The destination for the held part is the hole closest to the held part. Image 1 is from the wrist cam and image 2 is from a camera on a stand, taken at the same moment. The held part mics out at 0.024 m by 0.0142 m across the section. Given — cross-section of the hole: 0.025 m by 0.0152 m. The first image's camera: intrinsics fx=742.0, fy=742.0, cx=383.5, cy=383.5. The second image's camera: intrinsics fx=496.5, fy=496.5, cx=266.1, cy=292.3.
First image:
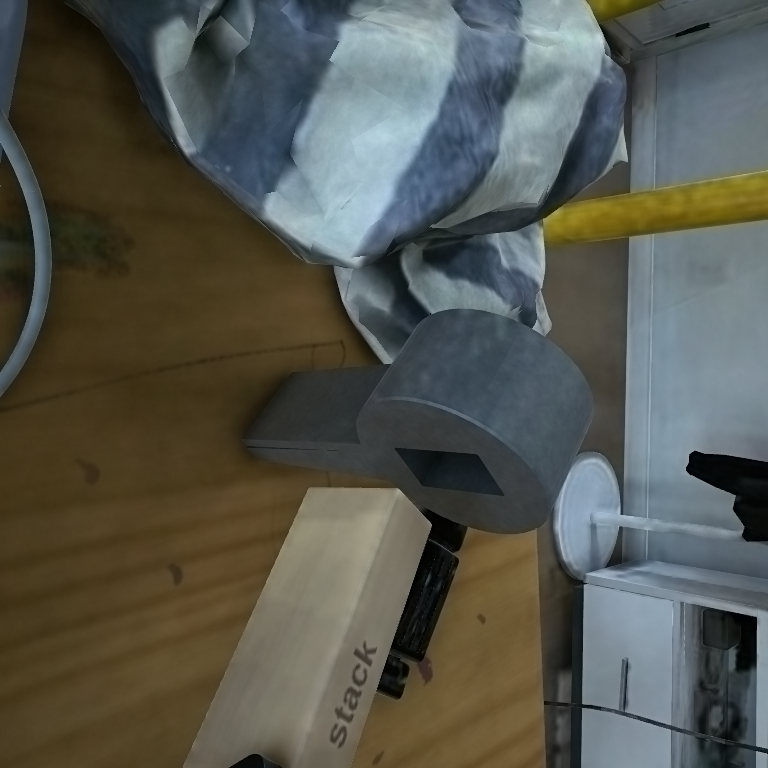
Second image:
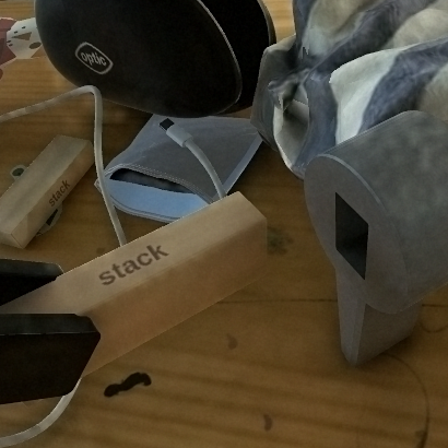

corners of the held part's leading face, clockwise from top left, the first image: (308, 485), (399, 486), (433, 524), (344, 519)
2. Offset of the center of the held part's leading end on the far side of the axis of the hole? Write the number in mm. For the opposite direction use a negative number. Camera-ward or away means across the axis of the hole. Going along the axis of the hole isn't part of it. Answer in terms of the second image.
9
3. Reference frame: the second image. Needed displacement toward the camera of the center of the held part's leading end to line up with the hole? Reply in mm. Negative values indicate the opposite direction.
9
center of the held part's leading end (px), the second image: (253, 234)
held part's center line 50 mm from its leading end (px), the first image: (270, 755)
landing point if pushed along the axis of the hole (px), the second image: (317, 200)
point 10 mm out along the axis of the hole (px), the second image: (321, 253)
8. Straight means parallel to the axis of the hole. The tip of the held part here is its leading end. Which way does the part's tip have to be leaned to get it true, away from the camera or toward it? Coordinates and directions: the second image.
Toward
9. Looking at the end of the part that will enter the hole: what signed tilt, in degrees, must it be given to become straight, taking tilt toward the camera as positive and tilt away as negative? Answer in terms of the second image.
9°
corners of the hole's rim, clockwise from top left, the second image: (335, 191), (368, 224), (364, 280), (335, 248)
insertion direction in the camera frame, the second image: [0.86, -0.47, 0.20]
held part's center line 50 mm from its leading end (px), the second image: (96, 315)
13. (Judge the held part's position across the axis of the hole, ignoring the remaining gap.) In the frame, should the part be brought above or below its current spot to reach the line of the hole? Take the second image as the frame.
Below
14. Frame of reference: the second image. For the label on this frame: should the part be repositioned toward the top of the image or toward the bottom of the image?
Bottom
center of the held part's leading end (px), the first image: (369, 504)
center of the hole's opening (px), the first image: (448, 471)
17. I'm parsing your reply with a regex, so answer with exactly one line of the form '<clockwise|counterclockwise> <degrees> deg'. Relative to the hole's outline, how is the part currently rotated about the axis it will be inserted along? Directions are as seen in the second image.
clockwise 2 deg
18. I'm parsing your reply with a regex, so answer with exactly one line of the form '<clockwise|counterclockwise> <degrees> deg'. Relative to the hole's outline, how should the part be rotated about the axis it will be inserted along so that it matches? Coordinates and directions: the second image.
counterclockwise 2 deg
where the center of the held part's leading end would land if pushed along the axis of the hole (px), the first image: (418, 423)
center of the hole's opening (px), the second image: (350, 237)
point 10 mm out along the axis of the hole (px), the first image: (429, 505)
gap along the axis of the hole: 23 mm
